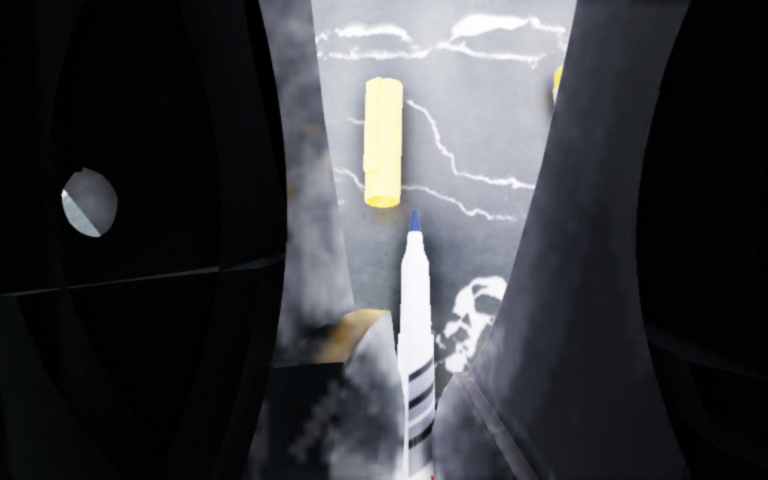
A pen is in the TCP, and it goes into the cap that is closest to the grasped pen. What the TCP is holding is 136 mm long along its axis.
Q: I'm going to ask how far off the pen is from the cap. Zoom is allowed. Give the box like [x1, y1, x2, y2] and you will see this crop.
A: [350, 150, 490, 290]
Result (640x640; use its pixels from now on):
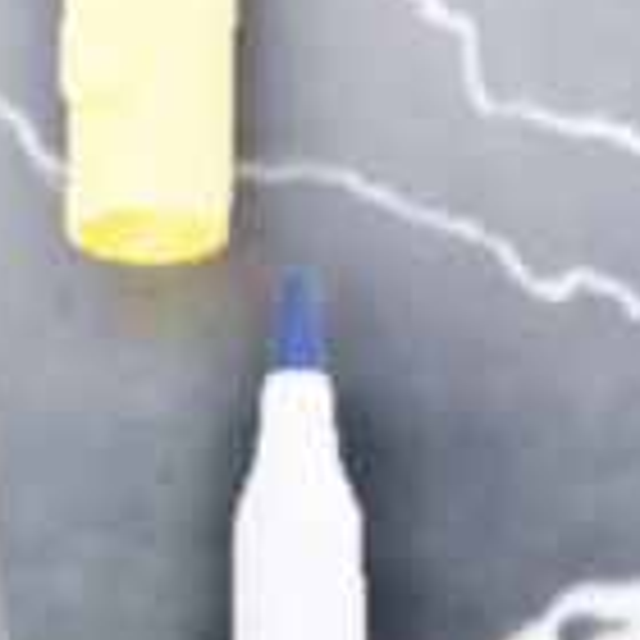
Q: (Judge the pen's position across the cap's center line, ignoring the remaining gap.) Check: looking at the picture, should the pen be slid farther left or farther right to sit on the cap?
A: Farther left
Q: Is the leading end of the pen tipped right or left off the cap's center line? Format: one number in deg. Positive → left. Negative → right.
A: 0.1
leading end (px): [296, 271]
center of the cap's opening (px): [147, 238]
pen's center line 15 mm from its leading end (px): [297, 490]
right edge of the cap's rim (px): [217, 238]
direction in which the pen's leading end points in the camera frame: [0.02, -0.97, 0.24]
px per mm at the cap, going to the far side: 5.1
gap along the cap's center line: 1.9 mm
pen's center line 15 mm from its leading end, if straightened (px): [297, 491]
